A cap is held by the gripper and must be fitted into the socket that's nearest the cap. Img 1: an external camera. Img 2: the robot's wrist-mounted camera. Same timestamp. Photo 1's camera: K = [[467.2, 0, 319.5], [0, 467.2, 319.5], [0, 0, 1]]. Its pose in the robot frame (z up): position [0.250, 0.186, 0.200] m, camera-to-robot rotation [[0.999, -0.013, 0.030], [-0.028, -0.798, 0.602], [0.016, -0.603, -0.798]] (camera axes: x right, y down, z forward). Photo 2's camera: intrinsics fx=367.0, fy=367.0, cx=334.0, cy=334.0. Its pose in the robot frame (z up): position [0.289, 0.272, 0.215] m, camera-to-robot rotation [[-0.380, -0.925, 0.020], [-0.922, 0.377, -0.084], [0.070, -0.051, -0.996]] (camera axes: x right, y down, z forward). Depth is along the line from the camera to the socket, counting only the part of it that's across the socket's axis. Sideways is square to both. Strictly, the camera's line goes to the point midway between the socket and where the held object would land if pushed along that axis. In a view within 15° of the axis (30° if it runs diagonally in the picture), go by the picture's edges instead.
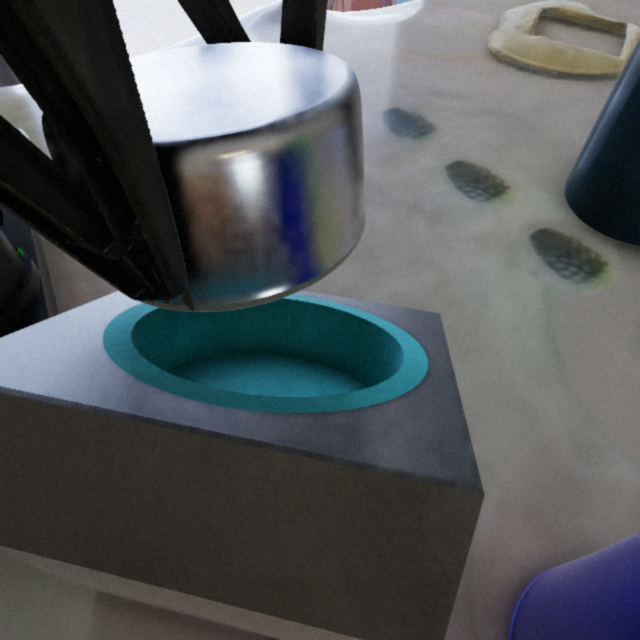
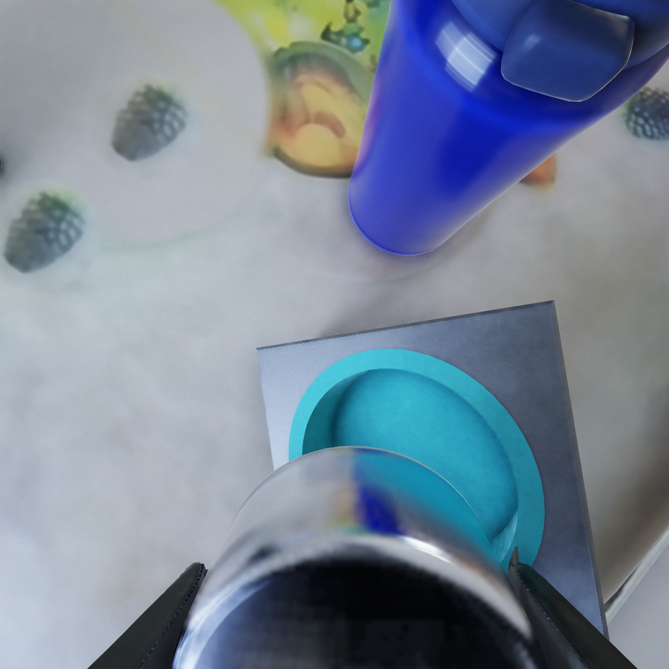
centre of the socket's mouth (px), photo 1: (272, 333)
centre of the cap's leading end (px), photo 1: (234, 227)
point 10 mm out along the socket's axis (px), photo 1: (276, 299)
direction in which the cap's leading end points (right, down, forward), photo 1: [0.06, 0.72, 0.69]
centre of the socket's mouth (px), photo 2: (393, 479)
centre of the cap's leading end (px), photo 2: (355, 572)
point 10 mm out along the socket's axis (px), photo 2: (381, 492)
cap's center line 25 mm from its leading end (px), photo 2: (355, 662)
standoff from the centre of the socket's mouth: 27.3 mm
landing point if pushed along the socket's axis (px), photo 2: (393, 521)
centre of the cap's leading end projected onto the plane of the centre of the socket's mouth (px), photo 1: (227, 322)
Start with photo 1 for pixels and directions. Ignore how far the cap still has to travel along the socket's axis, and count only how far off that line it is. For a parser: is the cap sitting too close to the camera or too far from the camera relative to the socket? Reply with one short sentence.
It is too far from the camera.
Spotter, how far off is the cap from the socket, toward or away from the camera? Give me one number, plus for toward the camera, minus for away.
-6.2 mm
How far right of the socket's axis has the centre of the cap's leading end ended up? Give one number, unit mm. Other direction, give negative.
-12.8
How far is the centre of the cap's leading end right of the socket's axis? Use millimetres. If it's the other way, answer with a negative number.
-12.8
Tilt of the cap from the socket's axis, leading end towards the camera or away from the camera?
away
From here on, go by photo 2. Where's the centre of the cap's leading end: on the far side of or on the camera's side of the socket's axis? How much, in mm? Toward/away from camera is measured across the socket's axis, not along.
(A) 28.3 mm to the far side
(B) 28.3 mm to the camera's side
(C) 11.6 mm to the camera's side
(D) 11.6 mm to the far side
D
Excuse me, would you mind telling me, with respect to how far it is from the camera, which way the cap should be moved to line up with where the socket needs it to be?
Nearer the camera
